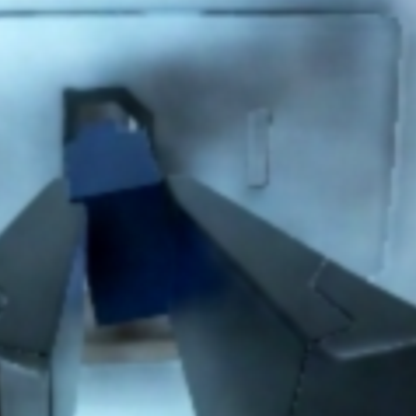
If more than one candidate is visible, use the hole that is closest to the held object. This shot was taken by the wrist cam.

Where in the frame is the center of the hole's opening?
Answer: [108, 155]
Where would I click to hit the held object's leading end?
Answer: [110, 166]
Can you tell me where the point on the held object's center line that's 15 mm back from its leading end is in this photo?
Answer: [119, 213]
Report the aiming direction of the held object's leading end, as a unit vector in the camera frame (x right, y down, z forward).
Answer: [-0.03, -0.44, 0.90]
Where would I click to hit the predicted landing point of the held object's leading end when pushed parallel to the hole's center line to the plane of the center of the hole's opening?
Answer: [106, 154]
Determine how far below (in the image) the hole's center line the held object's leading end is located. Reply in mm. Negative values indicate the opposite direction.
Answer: -0.3
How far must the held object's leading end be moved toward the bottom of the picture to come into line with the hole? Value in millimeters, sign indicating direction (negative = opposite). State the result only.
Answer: +0.3
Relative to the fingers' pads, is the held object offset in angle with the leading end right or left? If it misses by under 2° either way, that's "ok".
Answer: ok
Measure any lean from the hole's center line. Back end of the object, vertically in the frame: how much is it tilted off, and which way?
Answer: 13°, down
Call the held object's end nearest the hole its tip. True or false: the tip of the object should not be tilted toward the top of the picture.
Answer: True
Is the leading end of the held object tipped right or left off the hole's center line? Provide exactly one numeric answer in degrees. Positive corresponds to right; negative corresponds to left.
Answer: 0
